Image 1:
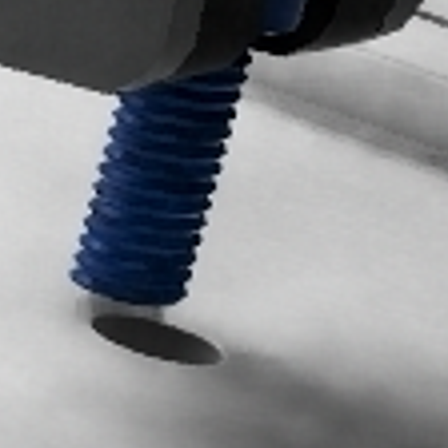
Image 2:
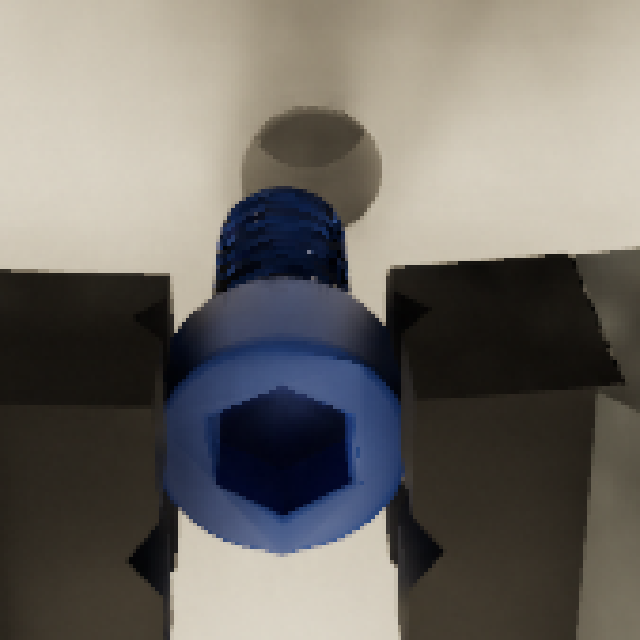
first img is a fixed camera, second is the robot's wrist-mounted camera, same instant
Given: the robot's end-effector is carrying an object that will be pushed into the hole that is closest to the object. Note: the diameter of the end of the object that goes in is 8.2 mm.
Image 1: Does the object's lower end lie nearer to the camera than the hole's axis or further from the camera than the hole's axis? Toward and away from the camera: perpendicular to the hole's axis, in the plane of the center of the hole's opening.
further
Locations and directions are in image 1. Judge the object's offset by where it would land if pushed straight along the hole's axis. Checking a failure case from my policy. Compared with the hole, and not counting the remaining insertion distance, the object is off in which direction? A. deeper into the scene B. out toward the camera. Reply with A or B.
A
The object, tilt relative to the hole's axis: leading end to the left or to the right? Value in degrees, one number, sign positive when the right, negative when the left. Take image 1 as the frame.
1
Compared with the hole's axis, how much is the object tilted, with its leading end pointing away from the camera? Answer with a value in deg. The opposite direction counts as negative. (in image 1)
0
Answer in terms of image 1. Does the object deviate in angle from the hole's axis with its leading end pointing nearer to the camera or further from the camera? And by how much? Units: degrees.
0°
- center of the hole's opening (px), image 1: [157, 338]
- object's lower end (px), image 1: [126, 289]
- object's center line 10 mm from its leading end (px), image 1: [163, 151]
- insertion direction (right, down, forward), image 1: [-0.23, 0.90, 0.36]
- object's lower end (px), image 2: [281, 241]
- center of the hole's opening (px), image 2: [312, 172]
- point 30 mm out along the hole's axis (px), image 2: [325, 369]
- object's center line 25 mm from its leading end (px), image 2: [282, 420]
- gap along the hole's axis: 2 mm
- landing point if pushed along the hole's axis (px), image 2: [281, 231]
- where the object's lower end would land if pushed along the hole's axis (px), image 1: [119, 313]
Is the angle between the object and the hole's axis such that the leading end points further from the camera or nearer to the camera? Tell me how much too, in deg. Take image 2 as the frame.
nearer, 1°
